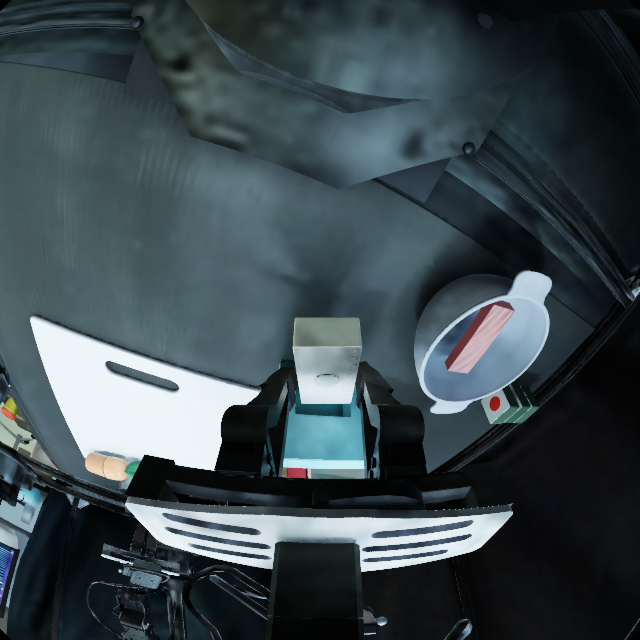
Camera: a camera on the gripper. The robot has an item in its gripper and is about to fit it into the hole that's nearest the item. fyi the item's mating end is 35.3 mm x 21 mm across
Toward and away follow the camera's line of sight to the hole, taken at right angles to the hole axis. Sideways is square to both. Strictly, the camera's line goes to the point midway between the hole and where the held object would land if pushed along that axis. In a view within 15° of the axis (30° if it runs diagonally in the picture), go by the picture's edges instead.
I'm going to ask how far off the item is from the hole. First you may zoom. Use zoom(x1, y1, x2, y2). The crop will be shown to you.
zoom(250, 290, 390, 430)
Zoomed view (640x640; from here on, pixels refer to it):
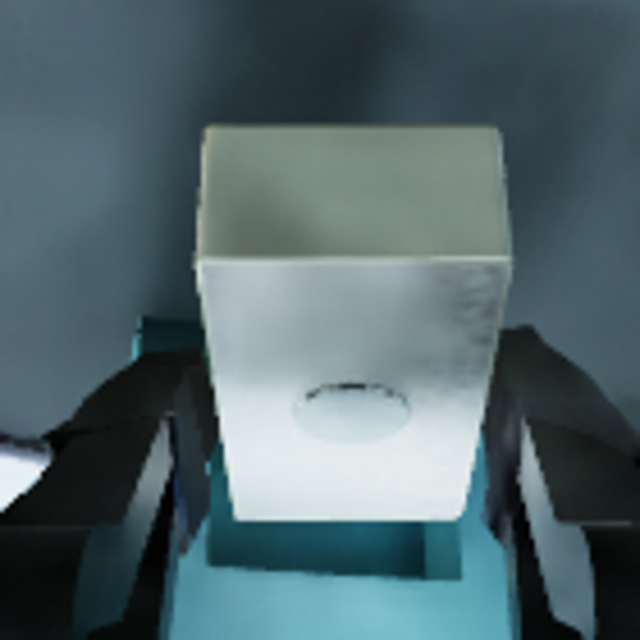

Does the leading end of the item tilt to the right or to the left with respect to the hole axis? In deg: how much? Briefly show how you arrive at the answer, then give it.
Leading end at (347, 462)
50 mm back along its center line: (353, 282)
If it were straight, that would be at (434, 293)
The difference has a component of 77.1 px to the left
At about 7.78 px/mm, that's 77.1 / 7.78 = 9.9 mm
Its back end leans asin(9.9 / 50) = 11° that way, so its leading end points to the right
Answer: 11° right

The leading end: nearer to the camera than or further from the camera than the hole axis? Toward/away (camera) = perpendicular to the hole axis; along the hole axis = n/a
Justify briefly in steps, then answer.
Leading end at (347, 462), hole at (335, 499)
Gap along the axis ≈ 6.7 mm
Pushed straight in, it lands at (338, 480)
Its miss has a component of 18.1 px further from the camera
Scale that way ≈ 5.44 px/mm
Offset = 18.1 / 5.44 = 3.3 mm
Answer: further

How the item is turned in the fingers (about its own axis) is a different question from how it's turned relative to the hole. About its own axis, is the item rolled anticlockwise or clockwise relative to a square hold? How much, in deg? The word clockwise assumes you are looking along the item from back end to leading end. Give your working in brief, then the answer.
Across its leading end, its midline runs from (237, 462) to (458, 461)
Square in the fingers, that would run from (237, 461) to (458, 462)
So it's rolled about 0°
Answer: 0°

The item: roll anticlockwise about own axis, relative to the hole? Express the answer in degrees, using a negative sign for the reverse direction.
-1
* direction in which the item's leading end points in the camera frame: [0.00, 0.65, 0.76]
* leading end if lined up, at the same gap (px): (344, 481)
